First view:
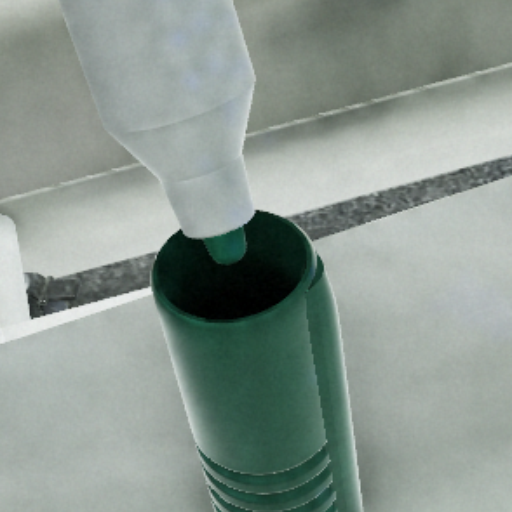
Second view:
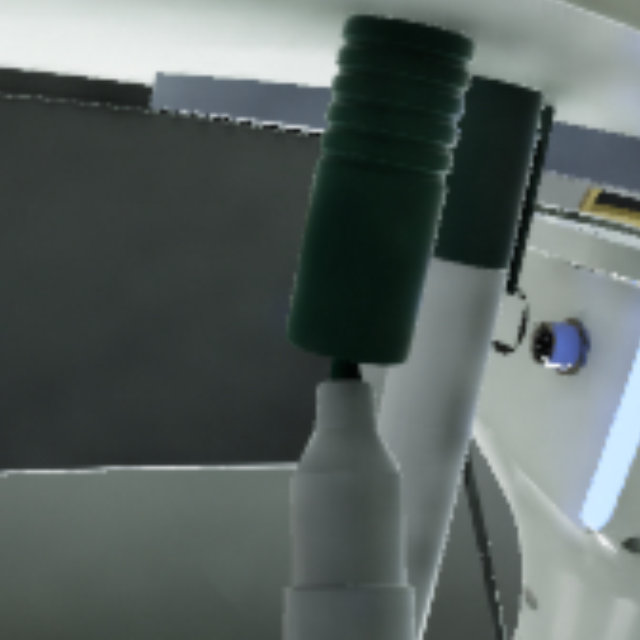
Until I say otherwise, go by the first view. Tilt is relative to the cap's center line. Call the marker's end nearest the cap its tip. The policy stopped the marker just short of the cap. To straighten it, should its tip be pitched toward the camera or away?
Its tip should be pitched away from the camera.
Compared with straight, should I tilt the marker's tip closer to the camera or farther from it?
Farther from the camera.
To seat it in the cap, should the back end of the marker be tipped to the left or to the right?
right
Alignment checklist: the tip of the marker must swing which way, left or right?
left
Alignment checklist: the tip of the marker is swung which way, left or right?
right
